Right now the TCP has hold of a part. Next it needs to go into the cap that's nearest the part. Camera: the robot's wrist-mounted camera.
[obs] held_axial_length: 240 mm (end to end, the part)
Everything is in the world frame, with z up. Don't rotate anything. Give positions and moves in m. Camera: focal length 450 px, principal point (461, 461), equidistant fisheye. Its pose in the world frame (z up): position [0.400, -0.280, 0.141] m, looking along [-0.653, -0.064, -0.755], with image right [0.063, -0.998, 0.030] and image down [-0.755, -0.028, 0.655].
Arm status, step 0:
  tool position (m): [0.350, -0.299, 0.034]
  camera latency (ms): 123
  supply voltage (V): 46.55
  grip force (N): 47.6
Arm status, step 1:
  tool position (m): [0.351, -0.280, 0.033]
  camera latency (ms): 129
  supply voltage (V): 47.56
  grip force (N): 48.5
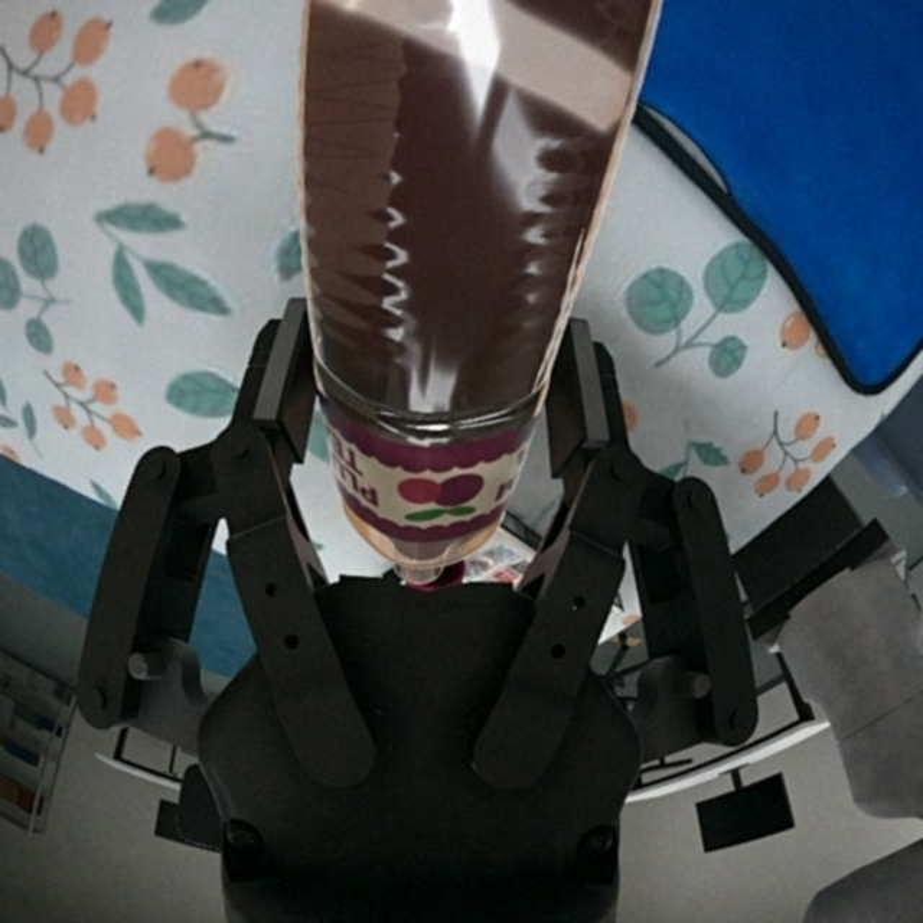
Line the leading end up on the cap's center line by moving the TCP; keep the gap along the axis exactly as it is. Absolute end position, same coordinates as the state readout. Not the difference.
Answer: [0.350, -0.289, 0.028]
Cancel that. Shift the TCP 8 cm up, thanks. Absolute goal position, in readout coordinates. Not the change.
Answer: [0.351, -0.280, 0.113]
